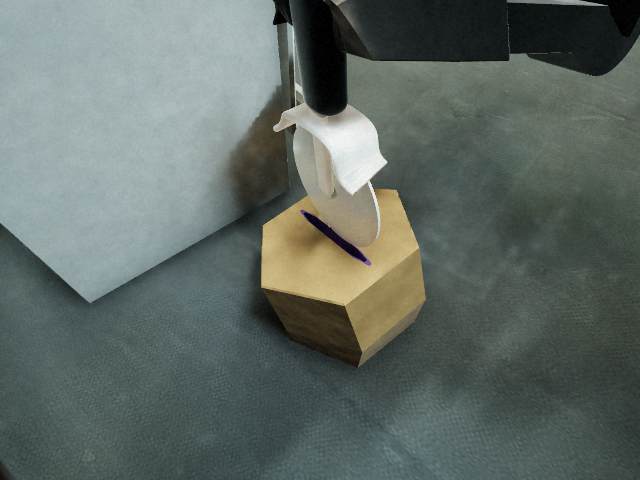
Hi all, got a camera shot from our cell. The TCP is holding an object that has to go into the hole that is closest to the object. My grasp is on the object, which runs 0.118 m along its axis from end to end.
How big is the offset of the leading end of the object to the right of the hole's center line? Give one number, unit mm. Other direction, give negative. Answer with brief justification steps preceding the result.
Leading end at (336, 232), hole at (332, 234)
Gap along the axis ≈ 1.7 mm
Pushed straight in, it lands at (338, 235)
Its miss has a component of 5.1 px right
Scale that way ≈ 2.84 px/mm
Offset = 5.1 / 2.84 = 1.8 mm
=> 1.8

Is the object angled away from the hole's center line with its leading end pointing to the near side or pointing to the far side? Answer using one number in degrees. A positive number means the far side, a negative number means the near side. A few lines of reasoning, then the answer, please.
If it were straight, the object would be seen about 47° from end-on
It's seen about 41° from end-on
Its back end leans 47 - 41 = 6° to the near side, so its leading end points to the far side
=> 6

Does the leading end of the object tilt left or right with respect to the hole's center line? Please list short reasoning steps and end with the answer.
Leading end at (336, 232)
50 mm back along its center line: (325, 101)
If it were straight, that would be at (293, 98)
The difference has a component of 29.2 px right
At about 3.92 px/mm, that's 29.2 / 3.92 = 7.4 mm
Its back end leans asin(7.4 / 50) = 9° that way, so its leading end points left
=> Left

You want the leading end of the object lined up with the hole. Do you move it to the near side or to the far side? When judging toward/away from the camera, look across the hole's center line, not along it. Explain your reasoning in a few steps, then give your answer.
Leading end at (336, 232), hole at (332, 234)
Gap along the axis ≈ 1.7 mm
Pushed straight in, it lands at (338, 235)
Its miss has a component of 2.8 px to the near side
Scale that way ≈ 1.94 px/mm
Offset = 2.8 / 1.94 = 1.4 mm
=> Far side
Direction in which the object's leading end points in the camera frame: [0.09, 0.64, 0.76]
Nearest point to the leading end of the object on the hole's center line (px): (331, 231)
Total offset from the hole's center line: 2.3 mm
